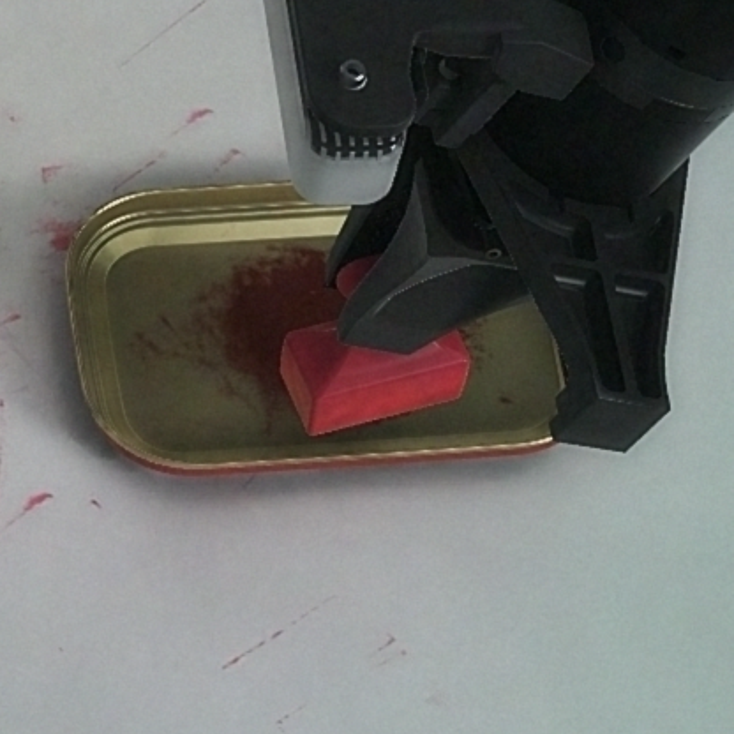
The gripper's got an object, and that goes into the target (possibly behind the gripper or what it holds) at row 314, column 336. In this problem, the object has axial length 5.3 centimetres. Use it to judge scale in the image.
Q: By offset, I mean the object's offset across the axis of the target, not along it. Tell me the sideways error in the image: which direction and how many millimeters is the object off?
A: Right, 11.9 mm
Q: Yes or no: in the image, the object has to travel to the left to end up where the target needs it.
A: Yes
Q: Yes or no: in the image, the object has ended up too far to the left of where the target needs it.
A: No
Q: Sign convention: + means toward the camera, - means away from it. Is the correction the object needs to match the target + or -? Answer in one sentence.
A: The correction is -.
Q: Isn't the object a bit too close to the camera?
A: Yes
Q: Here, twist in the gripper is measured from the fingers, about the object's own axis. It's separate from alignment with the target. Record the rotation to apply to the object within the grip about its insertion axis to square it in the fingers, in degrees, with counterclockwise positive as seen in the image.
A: -12.3°
